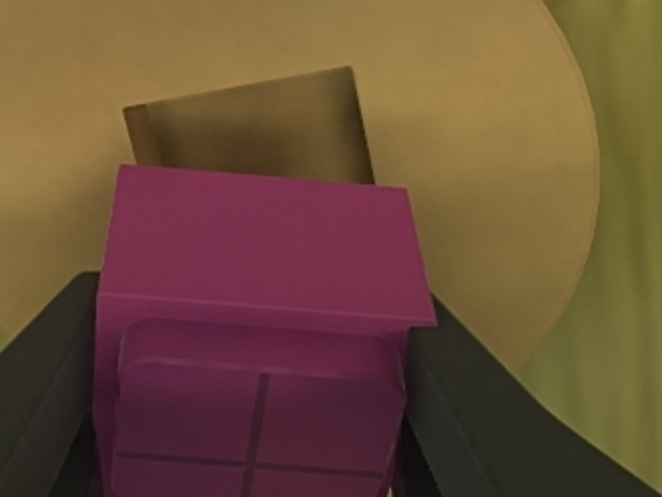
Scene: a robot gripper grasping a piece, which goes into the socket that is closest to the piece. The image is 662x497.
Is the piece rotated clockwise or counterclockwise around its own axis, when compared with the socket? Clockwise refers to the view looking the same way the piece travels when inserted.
clockwise
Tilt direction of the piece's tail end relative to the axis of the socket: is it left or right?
right
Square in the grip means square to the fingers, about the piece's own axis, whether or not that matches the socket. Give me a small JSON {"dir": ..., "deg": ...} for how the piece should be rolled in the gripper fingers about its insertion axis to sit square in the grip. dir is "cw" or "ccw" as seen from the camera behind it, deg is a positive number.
{"dir": "ccw", "deg": 6}
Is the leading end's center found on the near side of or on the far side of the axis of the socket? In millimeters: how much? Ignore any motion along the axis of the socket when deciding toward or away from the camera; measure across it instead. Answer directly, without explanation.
0.4 mm to the near side
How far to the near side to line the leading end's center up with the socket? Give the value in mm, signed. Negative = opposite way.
-0.4
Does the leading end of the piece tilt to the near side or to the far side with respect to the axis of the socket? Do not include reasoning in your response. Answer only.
near side
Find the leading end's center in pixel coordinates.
[248, 281]
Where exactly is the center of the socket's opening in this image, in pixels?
[259, 193]
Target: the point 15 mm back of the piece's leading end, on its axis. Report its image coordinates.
[249, 385]
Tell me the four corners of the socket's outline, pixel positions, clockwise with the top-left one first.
[121, 107], [351, 65], [394, 277], [175, 310]
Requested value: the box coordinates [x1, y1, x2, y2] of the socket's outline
[121, 65, 394, 310]
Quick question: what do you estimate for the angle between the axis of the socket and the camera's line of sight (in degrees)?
25
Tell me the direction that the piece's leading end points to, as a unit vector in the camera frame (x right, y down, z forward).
[0.03, -0.51, 0.86]
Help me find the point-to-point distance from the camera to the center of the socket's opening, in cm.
14.3 cm
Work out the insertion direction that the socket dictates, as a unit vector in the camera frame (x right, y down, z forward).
[0.11, -0.27, 0.96]
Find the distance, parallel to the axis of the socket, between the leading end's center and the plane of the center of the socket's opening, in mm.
25.1 mm
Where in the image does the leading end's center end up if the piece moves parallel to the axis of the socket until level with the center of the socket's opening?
[259, 190]
